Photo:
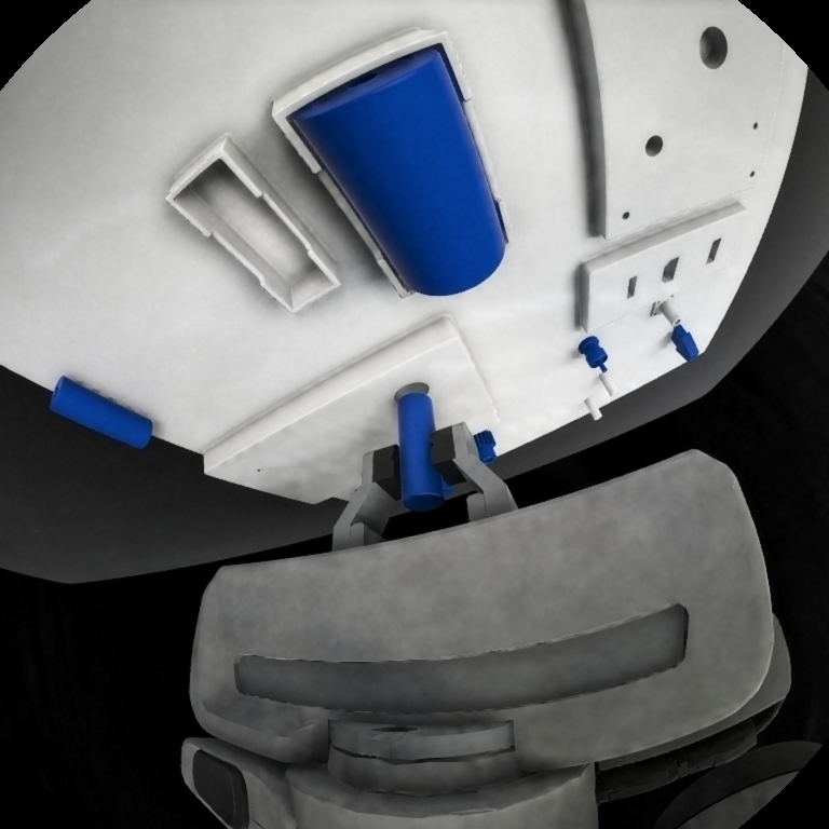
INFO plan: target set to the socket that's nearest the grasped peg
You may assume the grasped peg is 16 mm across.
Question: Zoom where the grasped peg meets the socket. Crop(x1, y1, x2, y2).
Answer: crop(340, 350, 500, 510)
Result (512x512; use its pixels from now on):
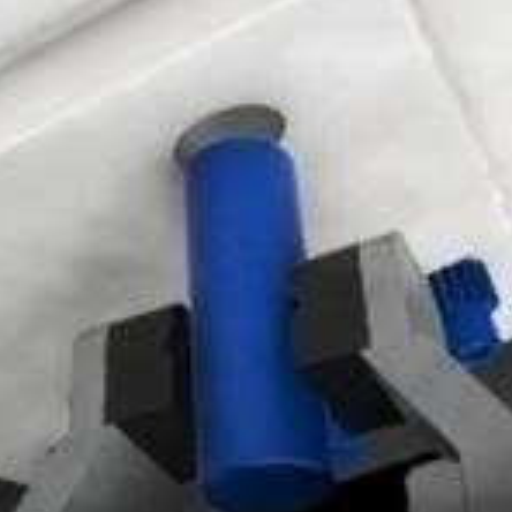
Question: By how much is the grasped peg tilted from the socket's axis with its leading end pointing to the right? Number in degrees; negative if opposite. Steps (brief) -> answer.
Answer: Leading end at (238, 173)
30 mm back along its center line: (255, 355)
If it were straight, that would be at (305, 364)
The difference has a component of 43.6 px to the left
At about 7.82 px/mm, that's 43.6 / 7.82 = 5.6 mm
Its rear end leans asin(5.6 / 30) = 11° that way, so its leading end points to the right
Final answer: +11
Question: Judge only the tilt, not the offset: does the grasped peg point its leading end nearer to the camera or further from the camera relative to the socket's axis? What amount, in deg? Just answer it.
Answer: Further, 12°
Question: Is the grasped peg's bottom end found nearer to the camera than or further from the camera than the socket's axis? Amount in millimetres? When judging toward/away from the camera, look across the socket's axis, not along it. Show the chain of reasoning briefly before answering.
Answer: Leading end at (238, 173), socket at (229, 141)
Gap along the axis ≈ 5.8 mm
Pushed straight in, it lands at (227, 140)
Its miss has a component of 1.5 px nearer to the camera
Scale that way ≈ 3.55 px/mm
Offset = 1.5 / 3.55 = 0.4 mm
Final answer: Nearer, 0.4 mm
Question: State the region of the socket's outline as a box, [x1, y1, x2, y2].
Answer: [173, 105, 284, 174]
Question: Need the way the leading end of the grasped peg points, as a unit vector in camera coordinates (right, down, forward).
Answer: [-0.07, -0.78, 0.63]
